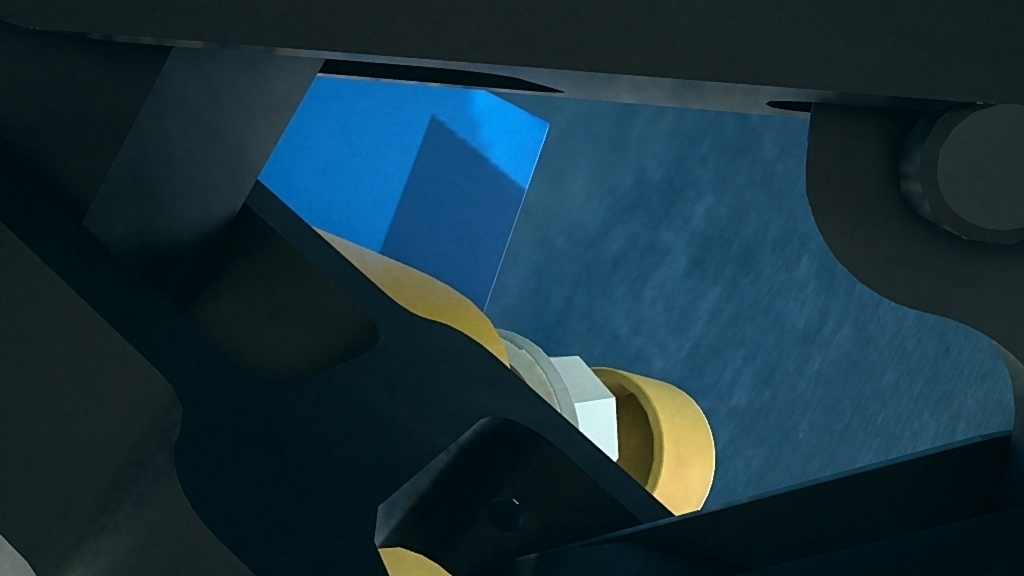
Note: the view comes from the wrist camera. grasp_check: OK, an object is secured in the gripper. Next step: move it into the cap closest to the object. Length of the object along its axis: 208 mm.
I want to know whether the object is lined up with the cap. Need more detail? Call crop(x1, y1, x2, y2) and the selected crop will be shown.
crop(450, 270, 750, 570)
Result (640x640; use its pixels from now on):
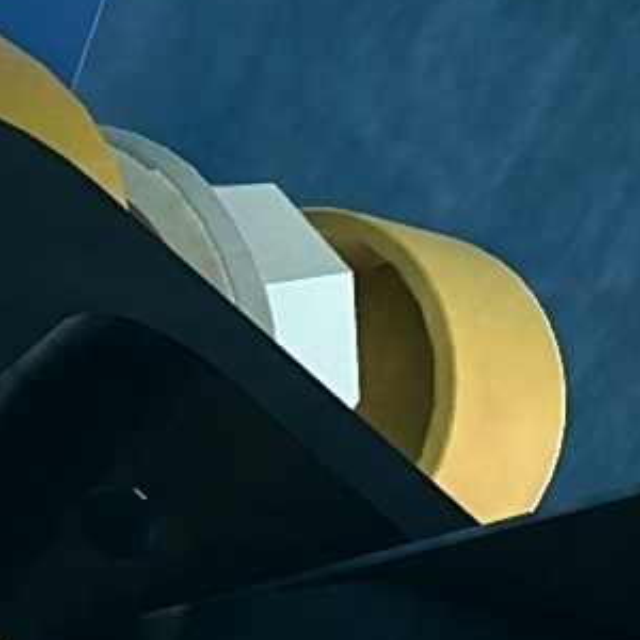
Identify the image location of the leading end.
(231,332)
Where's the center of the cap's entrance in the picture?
(301,385)
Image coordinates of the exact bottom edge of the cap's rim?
(277,545)
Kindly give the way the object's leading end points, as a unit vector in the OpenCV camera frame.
[0.63, 0.01, 0.77]
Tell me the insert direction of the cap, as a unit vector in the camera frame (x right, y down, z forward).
[0.65, 0.21, 0.73]
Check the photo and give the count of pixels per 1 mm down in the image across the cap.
12.2
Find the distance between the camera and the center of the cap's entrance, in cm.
17.4 cm
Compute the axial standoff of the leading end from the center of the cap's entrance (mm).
13
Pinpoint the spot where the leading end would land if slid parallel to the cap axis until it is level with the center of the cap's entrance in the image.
(330,349)
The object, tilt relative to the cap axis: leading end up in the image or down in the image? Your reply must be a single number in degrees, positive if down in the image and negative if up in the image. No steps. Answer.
-12
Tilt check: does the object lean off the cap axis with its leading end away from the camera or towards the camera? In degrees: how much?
3 degrees away
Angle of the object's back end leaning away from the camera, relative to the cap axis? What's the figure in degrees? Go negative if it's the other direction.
-3
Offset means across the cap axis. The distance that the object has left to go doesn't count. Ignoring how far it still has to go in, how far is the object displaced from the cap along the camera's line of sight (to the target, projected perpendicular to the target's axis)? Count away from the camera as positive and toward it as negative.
-2 mm
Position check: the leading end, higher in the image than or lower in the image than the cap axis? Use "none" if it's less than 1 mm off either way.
Higher
